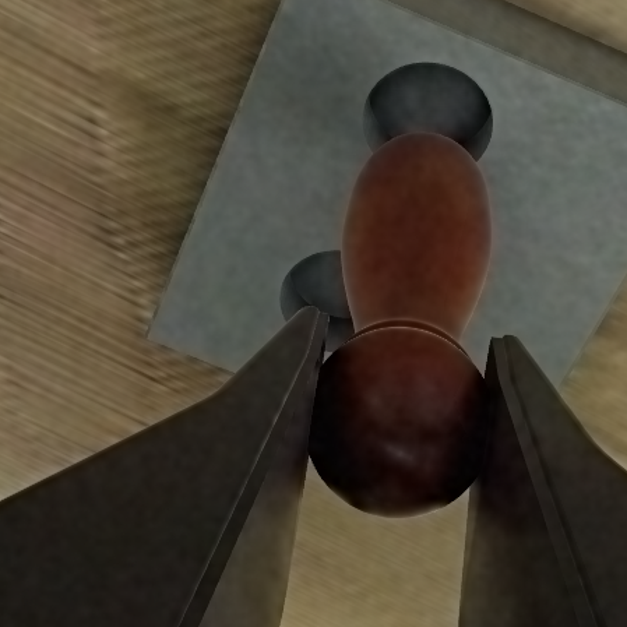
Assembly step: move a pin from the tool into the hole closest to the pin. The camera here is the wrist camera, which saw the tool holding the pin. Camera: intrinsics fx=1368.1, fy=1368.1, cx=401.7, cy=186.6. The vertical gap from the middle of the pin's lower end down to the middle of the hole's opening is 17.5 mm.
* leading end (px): (422, 186)
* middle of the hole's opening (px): (427, 123)
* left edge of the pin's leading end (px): (361, 179)
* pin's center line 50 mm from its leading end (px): (405, 352)
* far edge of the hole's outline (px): (420, 180)
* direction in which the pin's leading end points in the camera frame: [0.05, -0.34, 0.94]
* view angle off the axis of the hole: 25°
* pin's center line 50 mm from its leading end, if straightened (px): (394, 405)
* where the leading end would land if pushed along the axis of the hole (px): (429, 132)

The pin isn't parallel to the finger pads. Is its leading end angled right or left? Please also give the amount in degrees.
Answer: right, 1°

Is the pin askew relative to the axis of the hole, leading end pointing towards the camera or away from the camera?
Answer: away

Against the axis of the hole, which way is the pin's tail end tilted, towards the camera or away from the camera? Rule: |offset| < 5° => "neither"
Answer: towards

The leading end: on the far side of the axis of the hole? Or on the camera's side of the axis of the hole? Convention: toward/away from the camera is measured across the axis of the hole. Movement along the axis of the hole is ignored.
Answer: far side
